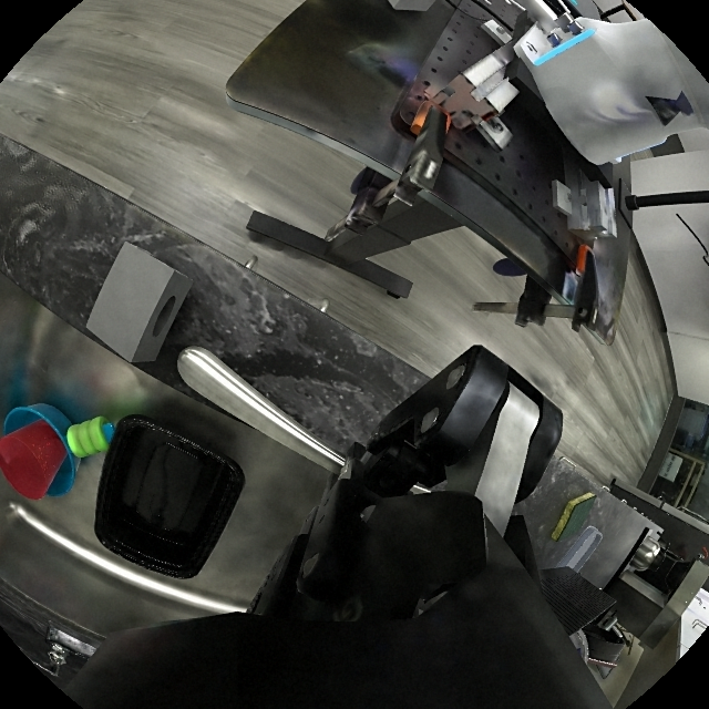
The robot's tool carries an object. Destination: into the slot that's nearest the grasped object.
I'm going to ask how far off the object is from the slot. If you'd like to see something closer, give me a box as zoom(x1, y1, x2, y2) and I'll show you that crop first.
zoom(80, 230, 300, 450)
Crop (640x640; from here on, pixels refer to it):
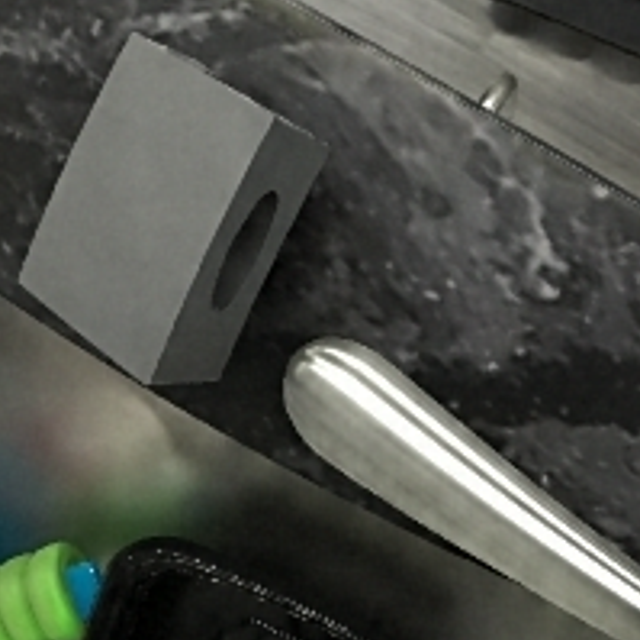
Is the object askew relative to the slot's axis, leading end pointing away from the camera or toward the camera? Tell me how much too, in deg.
0 degrees
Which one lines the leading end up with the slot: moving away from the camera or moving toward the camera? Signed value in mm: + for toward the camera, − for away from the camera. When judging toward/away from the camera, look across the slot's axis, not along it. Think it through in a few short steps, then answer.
Leading end at (291,360), slot at (244,252)
Gap along the axis ≈ 13.0 mm
Pushed straight in, it lands at (237,324)
Its miss has a component of 31.1 px away from the camera
Scale that way ≈ 2.69 px/mm
Offset = 31.1 / 2.69 = 11.6 mm
Answer: +11.6
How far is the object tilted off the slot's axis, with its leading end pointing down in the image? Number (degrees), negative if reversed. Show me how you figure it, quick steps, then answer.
Leading end at (291,360)
50 mm back along its center line: (520,530)
If it were straight, that would be at (533,509)
The difference has a component of 24.4 px down in the image
At about 6.06 px/mm, that's 24.4 / 6.06 = 4.0 mm
Its back end leans asin(4.0 / 50) = 5° that way, so its leading end points up in the image
Answer: -5
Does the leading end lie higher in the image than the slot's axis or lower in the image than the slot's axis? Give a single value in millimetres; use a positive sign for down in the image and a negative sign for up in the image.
+10.8
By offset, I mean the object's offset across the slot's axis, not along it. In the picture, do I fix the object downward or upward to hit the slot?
Fix it upward in the picture.
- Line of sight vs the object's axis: 67 degrees
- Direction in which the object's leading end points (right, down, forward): [-0.83, -0.55, -0.06]
